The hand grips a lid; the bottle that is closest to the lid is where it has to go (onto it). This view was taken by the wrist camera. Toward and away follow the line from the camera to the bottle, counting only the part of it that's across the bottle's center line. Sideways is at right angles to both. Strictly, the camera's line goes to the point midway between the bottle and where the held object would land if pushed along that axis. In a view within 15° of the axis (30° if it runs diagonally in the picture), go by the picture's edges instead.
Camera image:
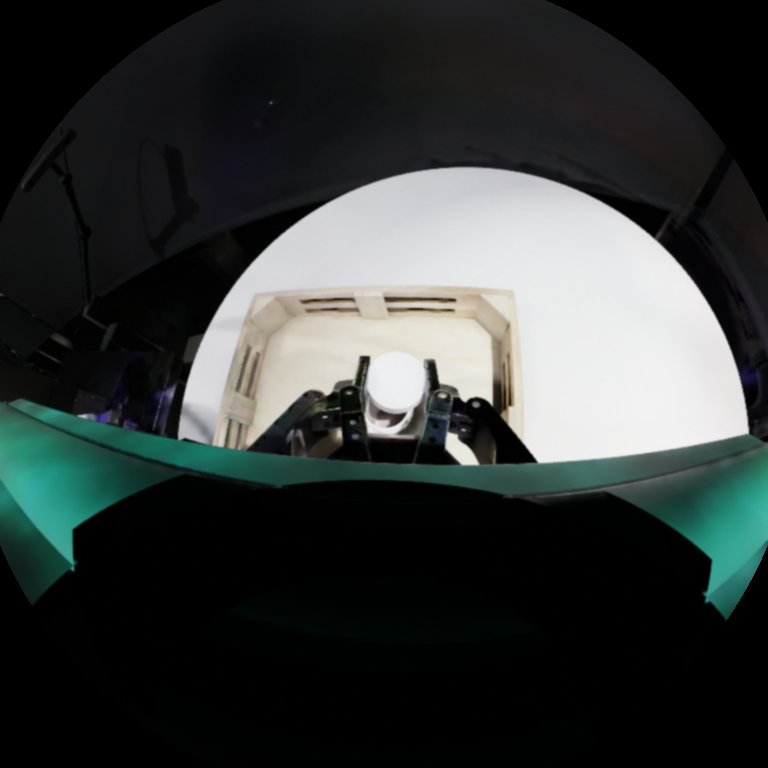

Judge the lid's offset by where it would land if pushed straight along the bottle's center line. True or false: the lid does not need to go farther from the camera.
True
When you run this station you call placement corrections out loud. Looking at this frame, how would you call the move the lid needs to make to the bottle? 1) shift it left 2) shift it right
1
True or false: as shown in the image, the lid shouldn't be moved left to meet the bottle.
False
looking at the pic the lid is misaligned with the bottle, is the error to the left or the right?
to the right
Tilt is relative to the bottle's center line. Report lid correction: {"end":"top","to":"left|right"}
{"end":"top","to":"left"}
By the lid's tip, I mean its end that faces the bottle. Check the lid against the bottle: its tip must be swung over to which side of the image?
Right
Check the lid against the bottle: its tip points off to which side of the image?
Left
